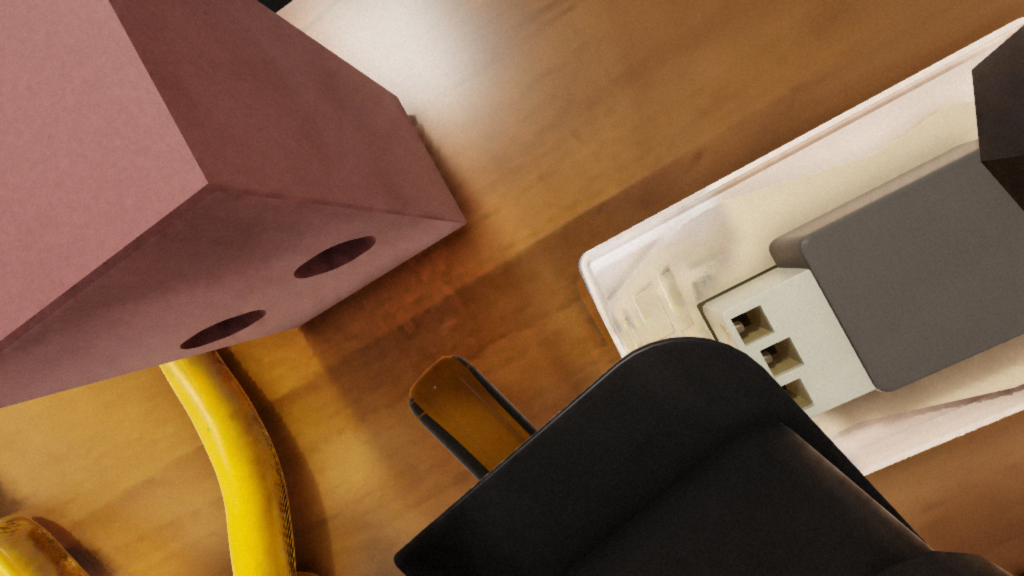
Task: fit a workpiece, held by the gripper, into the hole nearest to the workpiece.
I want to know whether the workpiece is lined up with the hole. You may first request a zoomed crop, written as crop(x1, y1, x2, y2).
crop(220, 170, 610, 560)
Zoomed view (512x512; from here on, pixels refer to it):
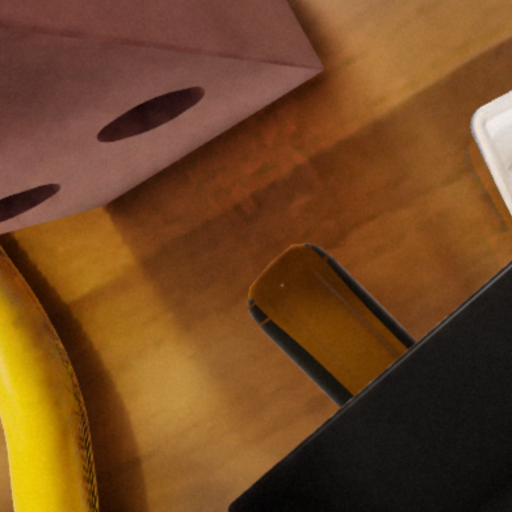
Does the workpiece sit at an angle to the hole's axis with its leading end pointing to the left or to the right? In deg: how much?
Left, 16°
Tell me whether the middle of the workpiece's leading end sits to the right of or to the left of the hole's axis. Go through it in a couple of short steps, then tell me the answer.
Leading end at [269, 263], hole at [153, 114]
Gap along the axis ≈ 30.0 mm
Pushed straight in, it lands at [181, 104]
Its miss has a component of 29.7 px to the right
Scale that way ≈ 6.4 px/mm
Offset = 29.7 / 6.4 = 4.6 mm
Answer: Right
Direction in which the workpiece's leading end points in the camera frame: [-0.69, -0.72, -0.07]
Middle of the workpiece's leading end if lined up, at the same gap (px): [243, 279]
